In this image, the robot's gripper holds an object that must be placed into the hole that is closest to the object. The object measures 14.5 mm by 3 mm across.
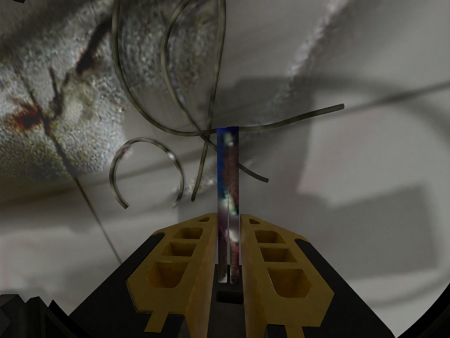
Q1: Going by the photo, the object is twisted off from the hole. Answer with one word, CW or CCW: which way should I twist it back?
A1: CW
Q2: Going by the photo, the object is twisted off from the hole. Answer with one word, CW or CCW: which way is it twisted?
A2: CCW
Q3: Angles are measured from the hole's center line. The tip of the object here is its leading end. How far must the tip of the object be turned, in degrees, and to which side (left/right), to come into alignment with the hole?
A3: 8 degrees, right
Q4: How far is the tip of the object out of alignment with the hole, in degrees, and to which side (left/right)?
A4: 8 degrees, left
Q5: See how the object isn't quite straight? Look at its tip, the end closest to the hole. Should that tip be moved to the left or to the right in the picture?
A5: Right
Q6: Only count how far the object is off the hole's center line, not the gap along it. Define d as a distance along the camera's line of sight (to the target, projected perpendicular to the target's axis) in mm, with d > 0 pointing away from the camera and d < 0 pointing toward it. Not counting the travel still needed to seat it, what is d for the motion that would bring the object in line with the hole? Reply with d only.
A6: -7.9
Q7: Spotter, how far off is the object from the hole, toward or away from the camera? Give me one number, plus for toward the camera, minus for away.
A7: -7.9 mm
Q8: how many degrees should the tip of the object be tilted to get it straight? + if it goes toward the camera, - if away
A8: +3°
